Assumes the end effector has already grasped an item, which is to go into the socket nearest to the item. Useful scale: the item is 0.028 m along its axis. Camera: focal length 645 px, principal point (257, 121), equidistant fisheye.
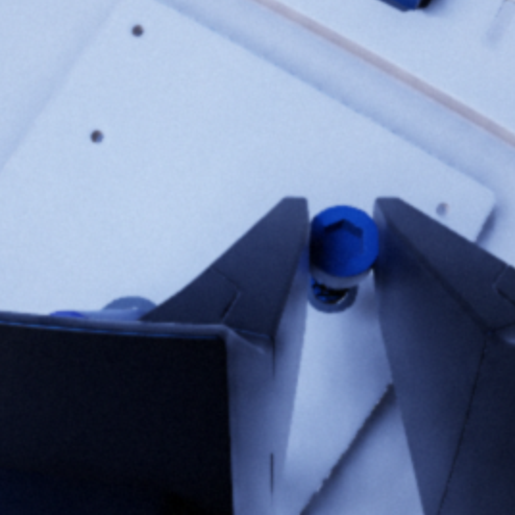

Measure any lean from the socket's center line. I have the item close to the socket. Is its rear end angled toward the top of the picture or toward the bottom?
Top
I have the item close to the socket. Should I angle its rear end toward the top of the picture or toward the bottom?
Bottom
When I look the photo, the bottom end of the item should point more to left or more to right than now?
right
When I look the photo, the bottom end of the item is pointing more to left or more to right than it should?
left
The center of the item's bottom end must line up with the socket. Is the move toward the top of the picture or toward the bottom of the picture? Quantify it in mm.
0.1 mm down
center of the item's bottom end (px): (330, 283)
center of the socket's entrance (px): (330, 285)
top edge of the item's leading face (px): (329, 264)
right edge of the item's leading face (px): (350, 283)
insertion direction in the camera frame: [0.10, 0.27, 0.96]
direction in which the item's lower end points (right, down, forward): [0.03, 0.48, 0.88]
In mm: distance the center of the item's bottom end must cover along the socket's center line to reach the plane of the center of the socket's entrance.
Can't tell exactly when looking along the axis: about 15 to 31 mm. A look from the side would settle it.
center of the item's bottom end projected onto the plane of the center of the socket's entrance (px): (329, 285)
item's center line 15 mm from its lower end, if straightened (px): (331, 281)
